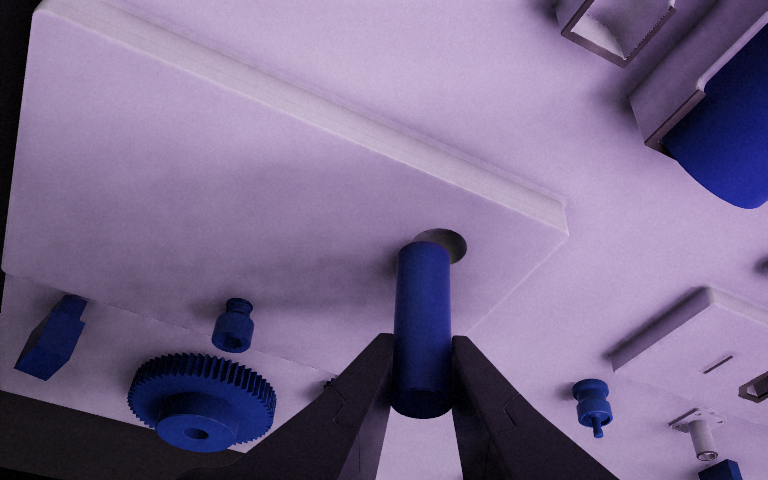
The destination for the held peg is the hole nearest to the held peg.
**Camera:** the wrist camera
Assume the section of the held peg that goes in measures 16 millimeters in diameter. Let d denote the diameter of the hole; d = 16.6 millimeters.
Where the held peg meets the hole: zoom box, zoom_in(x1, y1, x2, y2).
zoom_in(300, 200, 560, 460)
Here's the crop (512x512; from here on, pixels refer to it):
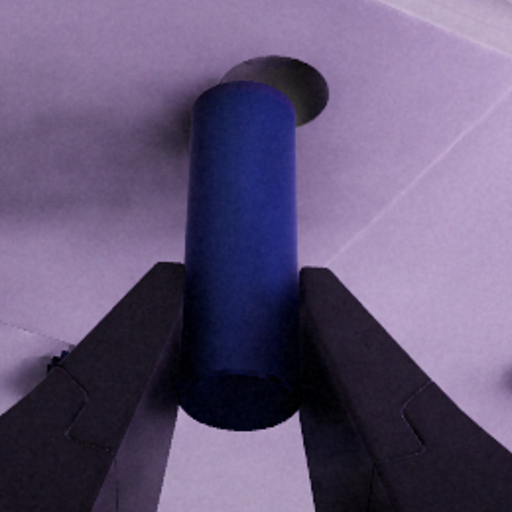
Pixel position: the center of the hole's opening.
[272, 95]
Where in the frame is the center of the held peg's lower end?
[243, 113]
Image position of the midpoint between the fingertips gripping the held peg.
[250, 283]
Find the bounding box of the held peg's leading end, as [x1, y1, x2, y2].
[191, 78, 295, 145]
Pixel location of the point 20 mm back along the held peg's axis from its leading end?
[241, 218]
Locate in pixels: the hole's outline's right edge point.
[328, 95]
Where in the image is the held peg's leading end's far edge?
[243, 146]
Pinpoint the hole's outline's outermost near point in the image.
[273, 56]
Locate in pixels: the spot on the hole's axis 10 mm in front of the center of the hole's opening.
[273, 145]
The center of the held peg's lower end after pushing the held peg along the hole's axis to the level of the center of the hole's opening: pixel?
[243, 108]
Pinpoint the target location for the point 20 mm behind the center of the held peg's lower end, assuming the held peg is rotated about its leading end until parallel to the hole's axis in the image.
[242, 216]
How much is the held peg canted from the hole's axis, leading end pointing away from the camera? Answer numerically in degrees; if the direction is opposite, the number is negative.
-1
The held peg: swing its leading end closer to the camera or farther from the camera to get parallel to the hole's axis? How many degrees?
1° farther
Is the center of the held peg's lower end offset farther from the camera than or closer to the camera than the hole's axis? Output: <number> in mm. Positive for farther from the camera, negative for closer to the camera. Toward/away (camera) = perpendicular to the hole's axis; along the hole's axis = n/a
2.9
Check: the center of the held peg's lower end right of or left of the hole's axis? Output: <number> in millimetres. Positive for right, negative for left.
-4.4
